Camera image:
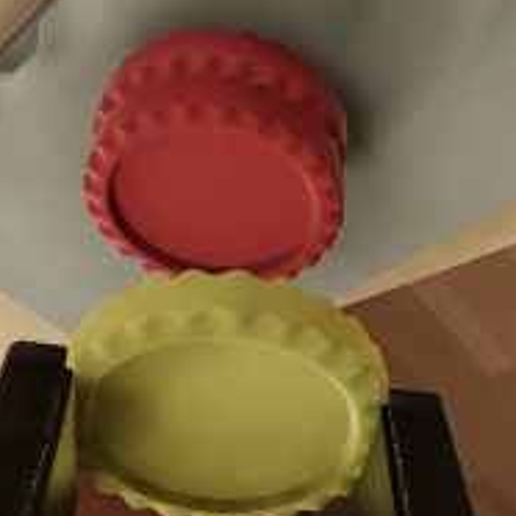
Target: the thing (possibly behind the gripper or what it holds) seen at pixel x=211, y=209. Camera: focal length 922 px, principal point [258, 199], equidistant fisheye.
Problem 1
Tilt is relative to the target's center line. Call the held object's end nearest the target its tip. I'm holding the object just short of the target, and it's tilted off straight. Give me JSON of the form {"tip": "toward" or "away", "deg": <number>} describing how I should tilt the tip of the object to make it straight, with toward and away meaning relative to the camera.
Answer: {"tip": "toward", "deg": 9}

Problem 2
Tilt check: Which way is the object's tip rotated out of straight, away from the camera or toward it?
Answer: The tip is rotated 9° away from the camera.

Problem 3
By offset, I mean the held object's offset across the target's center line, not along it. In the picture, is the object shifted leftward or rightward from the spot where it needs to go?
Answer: It's shifted rightward.

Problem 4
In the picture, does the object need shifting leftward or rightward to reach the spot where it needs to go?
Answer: It needs shifting leftward.

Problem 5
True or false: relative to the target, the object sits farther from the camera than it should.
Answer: False

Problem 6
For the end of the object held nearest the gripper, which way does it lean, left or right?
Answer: right

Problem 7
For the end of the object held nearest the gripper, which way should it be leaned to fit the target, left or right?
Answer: left
